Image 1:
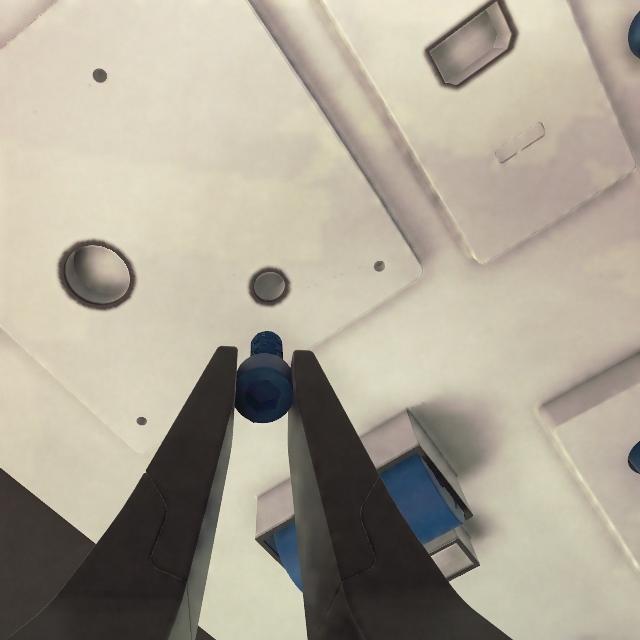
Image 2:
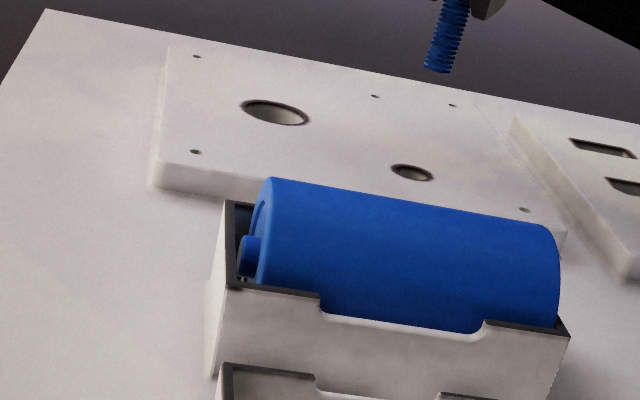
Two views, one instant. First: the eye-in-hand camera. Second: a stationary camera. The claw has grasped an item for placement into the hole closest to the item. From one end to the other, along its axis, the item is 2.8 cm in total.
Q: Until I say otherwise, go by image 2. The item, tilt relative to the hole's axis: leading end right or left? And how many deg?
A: 2° left

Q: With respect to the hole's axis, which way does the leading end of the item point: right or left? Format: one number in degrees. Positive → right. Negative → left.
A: -2

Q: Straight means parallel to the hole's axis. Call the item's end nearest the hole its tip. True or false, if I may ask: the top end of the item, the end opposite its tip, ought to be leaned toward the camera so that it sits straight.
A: True

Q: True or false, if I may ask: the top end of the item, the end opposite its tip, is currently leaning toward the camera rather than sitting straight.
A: False

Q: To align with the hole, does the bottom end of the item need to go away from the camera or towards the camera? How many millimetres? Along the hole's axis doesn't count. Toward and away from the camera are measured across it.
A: 3 mm away

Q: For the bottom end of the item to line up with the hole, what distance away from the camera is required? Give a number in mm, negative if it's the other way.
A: 3

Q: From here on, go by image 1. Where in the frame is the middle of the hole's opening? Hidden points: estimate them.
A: [269, 287]

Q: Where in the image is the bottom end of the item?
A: [266, 345]

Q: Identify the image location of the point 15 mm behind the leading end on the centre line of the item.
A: [265, 369]

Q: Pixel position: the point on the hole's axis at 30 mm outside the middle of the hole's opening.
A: [267, 333]

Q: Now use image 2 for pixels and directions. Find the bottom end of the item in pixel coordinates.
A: [436, 70]

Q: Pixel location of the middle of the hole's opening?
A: [412, 172]

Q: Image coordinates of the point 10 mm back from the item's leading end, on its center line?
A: [447, 34]

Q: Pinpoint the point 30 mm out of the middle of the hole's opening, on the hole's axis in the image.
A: [440, 71]

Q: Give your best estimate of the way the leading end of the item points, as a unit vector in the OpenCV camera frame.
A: [-0.28, 0.92, 0.27]

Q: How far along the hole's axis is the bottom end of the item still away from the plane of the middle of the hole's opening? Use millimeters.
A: 31 mm

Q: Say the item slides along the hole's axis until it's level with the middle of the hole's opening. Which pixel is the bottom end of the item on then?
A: [407, 174]

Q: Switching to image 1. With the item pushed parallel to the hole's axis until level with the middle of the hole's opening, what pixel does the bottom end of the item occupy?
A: [268, 296]

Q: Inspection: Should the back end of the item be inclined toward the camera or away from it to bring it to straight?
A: The back end should be inclined 7° away from the camera.
